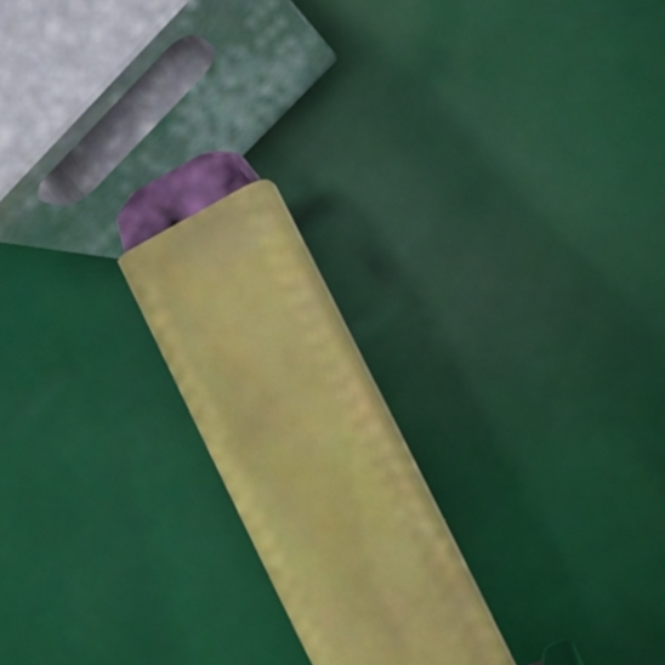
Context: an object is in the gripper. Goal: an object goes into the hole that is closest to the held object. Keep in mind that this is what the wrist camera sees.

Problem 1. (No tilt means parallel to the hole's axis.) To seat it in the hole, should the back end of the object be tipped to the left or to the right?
right
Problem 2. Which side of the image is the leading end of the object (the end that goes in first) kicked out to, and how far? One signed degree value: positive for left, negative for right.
-16°
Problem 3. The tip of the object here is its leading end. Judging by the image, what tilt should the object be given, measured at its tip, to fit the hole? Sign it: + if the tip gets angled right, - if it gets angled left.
-16°
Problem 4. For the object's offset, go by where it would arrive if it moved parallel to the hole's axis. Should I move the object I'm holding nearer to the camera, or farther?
I should move it nearer.
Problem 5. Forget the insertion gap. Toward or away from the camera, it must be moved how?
Toward the camera
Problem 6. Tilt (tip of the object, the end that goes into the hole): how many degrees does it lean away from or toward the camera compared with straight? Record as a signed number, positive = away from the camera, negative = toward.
2°
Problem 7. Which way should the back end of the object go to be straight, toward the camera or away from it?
Away from the camera, by 2°.
